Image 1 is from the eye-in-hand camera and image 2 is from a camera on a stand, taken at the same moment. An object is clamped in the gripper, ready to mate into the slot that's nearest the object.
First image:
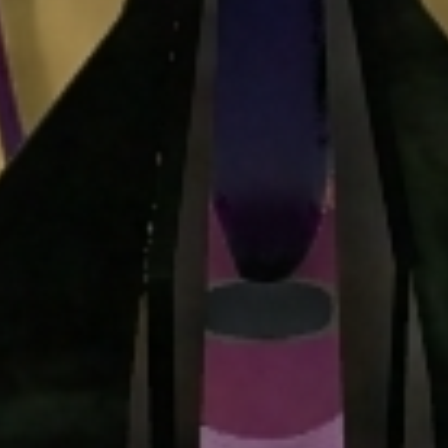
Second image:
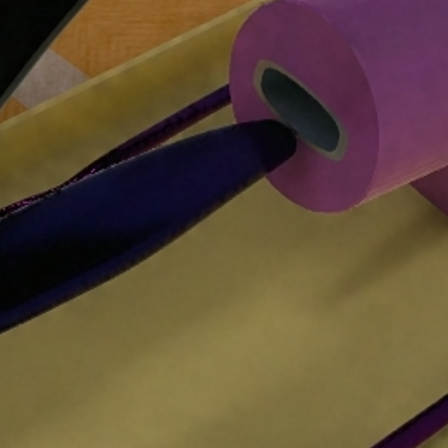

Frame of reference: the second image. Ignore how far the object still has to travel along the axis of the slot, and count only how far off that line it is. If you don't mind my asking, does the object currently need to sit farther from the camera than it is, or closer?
closer

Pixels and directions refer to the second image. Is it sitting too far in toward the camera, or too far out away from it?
Too far out away from it

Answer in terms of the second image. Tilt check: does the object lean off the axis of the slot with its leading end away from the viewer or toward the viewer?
Toward

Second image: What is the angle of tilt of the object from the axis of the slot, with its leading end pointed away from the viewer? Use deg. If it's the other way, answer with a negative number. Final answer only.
-8

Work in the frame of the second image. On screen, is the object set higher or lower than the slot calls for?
lower

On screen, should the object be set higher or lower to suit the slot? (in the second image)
higher

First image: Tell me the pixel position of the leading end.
(264, 276)

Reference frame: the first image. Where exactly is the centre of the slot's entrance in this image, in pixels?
(265, 309)

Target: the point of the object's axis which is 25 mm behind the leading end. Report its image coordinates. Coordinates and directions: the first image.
(264, 191)

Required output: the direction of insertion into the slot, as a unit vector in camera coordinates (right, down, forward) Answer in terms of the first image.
[0.02, 0.48, 0.88]

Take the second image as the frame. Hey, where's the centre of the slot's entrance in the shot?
(298, 108)

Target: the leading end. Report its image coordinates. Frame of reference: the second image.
(291, 131)

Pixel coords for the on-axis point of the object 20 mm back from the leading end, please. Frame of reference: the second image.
(193, 179)

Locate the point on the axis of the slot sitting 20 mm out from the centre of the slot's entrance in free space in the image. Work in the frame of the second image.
(204, 143)

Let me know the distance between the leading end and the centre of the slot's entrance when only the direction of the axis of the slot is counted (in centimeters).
0.0

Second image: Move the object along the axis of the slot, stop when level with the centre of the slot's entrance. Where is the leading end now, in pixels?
(292, 131)

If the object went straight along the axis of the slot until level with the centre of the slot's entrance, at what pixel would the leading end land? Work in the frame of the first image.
(265, 277)
